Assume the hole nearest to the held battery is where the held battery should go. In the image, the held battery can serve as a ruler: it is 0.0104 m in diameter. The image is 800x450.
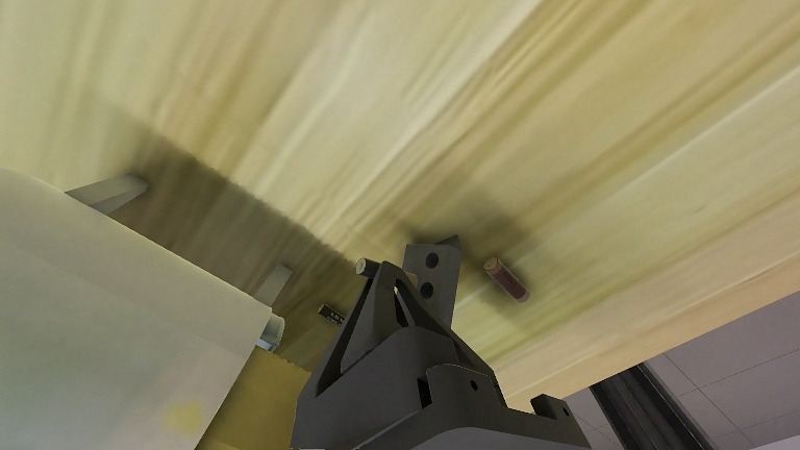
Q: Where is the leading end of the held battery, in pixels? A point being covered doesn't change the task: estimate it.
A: [412, 282]
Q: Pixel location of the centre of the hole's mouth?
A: [426, 290]
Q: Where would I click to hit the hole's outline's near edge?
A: [433, 292]
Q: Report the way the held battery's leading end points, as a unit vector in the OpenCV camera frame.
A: [0.72, 0.34, 0.61]
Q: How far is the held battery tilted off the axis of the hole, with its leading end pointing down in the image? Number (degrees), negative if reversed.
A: 1
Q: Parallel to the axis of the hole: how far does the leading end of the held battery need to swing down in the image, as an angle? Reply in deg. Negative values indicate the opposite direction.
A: -1
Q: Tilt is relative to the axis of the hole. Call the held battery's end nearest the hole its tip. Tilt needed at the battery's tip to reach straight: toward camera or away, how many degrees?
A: Away, 2°
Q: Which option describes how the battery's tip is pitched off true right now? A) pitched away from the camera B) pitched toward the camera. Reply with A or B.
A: B
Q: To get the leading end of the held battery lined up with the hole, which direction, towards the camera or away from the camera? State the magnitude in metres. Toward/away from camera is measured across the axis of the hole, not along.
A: 0.000 m
